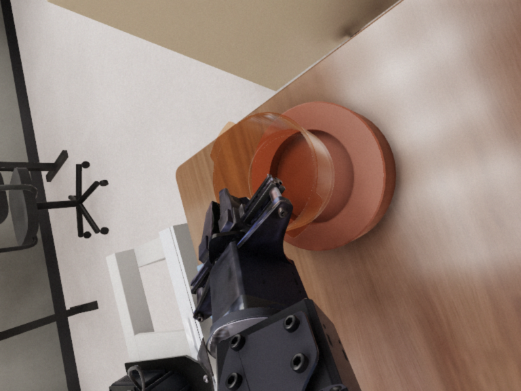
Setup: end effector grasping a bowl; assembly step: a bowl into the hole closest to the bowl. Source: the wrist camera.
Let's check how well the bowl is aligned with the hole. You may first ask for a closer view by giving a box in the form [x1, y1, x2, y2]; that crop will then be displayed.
[250, 80, 410, 240]
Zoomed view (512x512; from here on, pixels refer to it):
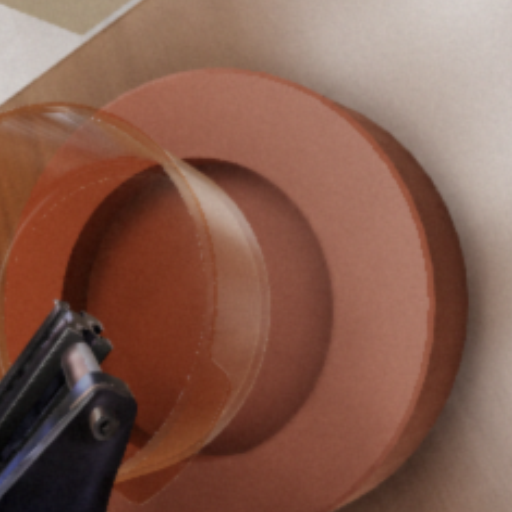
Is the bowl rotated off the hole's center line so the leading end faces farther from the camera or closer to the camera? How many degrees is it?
4.8° farther
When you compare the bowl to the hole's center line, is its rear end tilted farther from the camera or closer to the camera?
closer
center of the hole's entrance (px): (182,312)
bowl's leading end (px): (116,314)
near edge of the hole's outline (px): (333,307)
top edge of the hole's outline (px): (178,158)
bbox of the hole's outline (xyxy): [61, 157, 333, 462]
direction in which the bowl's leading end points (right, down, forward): [0.56, 0.01, 0.83]
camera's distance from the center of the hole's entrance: 24.7 cm
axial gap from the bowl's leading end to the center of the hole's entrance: 32.0 mm
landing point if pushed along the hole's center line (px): (180,312)
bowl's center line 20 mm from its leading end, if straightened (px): (68,316)
